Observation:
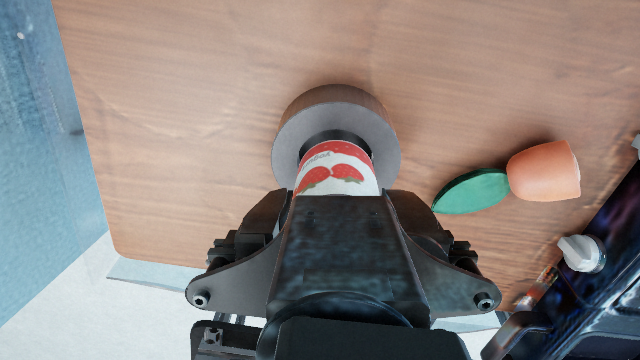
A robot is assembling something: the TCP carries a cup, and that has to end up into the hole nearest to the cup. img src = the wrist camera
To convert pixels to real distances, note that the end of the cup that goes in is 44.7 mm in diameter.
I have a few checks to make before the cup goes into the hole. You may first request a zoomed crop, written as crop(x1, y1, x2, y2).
crop(260, 90, 420, 250)
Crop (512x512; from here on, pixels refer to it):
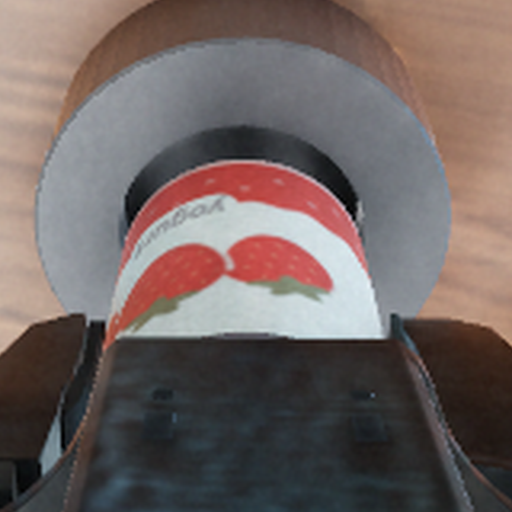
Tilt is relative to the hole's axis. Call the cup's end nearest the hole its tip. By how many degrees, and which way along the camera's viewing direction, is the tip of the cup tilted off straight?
5° away from the camera
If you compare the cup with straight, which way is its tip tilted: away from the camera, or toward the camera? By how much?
Away from the camera, 5 degrees
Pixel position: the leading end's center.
(242, 268)
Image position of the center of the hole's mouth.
(240, 237)
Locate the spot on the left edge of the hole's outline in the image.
(118, 237)
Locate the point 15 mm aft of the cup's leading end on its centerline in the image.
(242, 310)
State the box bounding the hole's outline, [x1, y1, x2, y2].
[118, 125, 363, 335]
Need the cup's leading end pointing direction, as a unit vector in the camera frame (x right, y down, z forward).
[0.03, -0.49, 0.87]
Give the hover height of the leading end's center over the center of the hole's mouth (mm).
11
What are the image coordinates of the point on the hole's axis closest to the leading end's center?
(240, 268)
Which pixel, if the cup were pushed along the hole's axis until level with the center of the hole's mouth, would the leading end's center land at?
(242, 237)
